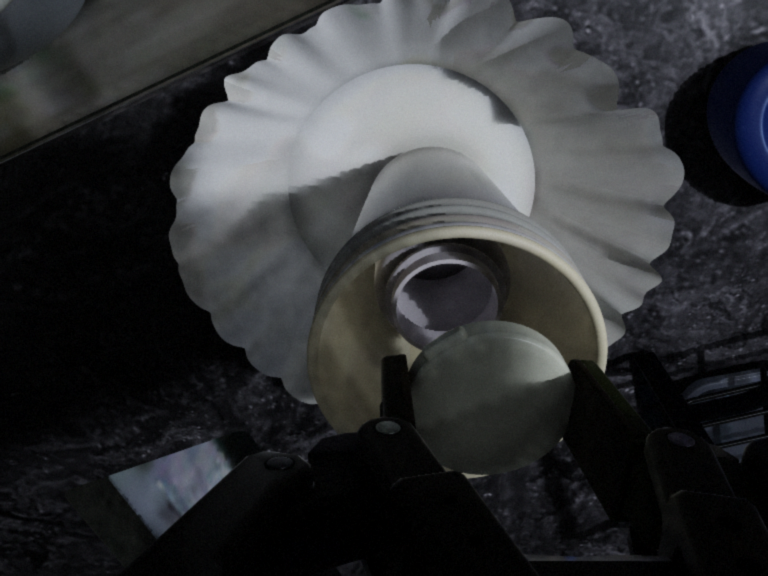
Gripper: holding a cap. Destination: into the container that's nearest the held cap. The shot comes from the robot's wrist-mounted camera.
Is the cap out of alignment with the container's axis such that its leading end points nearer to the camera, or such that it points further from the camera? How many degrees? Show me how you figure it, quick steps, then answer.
If it were straight, the cap would be seen about 36° from end-on
It's seen about 36° from end-on
Its tail end leans 36 - 36 = 0°
Answer: 0°

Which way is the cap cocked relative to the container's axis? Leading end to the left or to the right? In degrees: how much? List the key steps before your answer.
Leading end at (486, 392)
10 mm back along its center line: (492, 415)
If it were straight, that would be at (490, 415)
The difference has a component of 1.8 px to the right
At about 4.06 px/mm, that's 1.8 / 4.06 = 0.4 mm
Its tail end leans asin(0.4 / 10) = 2° that way, so its leading end points to the left
Answer: 2° left

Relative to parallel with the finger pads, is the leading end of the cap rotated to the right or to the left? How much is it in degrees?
0°

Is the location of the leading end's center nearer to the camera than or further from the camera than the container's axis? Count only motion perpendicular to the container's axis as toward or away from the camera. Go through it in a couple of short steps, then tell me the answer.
Leading end at (486, 392), container at (456, 366)
Gap along the axis ≈ 15.7 mm
Pushed straight in, it lands at (479, 359)
Its miss has a component of 3.4 px nearer to the camera
Scale that way ≈ 2.96 px/mm
Offset = 3.4 / 2.96 = 1.1 mm
Answer: Nearer
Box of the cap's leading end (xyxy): [403, 319, 568, 457]
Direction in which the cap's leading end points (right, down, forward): [-0.02, -0.44, 0.90]
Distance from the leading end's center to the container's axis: 6.7 mm
